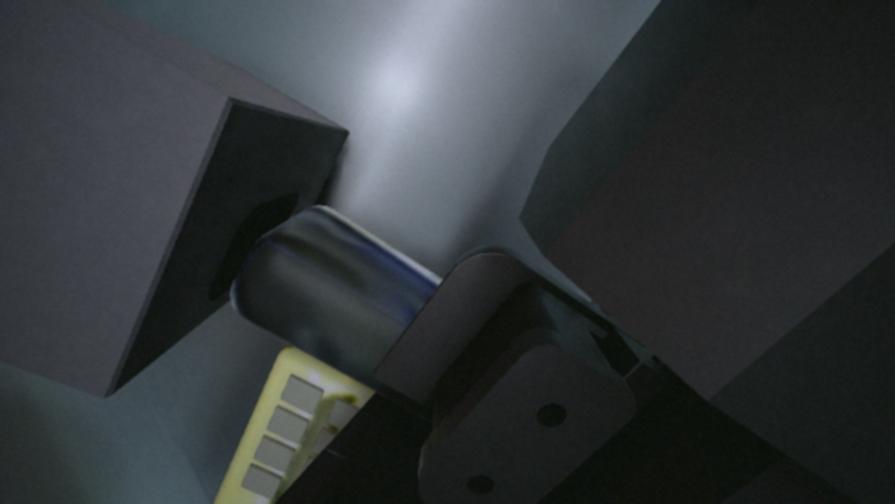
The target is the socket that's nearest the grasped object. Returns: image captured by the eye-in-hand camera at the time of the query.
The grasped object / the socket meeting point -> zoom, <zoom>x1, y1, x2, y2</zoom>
<zoom>200, 110, 550, 460</zoom>
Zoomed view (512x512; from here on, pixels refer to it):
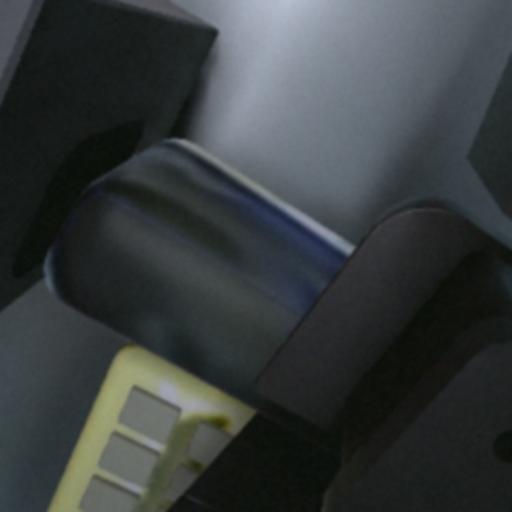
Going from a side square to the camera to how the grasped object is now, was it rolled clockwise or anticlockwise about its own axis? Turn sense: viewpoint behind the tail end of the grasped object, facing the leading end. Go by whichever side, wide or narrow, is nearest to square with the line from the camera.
Anticlockwise
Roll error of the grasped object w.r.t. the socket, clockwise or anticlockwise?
Anticlockwise
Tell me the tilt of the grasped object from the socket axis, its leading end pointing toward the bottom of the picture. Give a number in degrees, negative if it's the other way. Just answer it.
-5.3
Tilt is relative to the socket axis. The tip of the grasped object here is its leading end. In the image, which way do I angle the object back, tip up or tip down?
Tip down
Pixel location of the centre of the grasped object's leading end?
x=104, y=194
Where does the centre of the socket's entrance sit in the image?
x=89, y=188
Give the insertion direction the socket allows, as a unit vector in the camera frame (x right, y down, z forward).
[-0.86, -0.46, -0.20]
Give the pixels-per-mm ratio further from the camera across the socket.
1.2
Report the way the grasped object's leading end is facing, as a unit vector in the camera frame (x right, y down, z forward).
[-0.82, -0.54, -0.18]
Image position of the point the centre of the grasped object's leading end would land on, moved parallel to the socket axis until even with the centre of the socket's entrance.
x=89, y=187
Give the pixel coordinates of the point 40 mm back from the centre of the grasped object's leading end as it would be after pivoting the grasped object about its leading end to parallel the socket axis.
x=278, y=279
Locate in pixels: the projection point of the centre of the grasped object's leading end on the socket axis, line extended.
x=103, y=195
